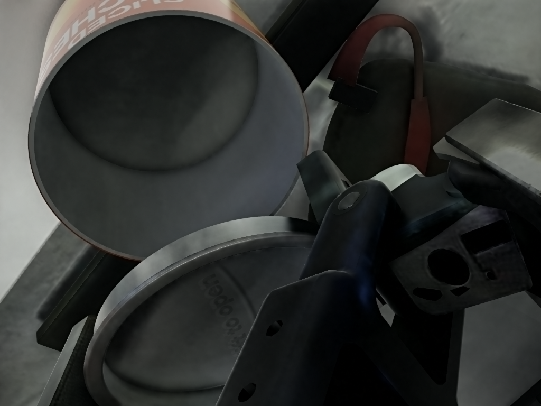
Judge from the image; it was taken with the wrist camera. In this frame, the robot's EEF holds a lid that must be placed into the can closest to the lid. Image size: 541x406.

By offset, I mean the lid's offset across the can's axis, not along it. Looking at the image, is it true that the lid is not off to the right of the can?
No
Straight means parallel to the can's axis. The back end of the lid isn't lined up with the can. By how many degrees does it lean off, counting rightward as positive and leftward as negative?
+4°
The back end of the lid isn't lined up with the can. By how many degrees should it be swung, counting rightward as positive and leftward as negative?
-4°
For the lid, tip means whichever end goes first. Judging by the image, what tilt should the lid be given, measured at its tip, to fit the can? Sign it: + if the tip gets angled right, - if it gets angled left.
4°
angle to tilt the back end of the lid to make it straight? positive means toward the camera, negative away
+13°
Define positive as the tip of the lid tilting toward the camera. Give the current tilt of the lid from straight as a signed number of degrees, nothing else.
13
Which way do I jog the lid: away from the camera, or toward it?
toward
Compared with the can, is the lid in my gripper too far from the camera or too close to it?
It's too far from the camera.
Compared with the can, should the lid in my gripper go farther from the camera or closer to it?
It should go closer to the camera.
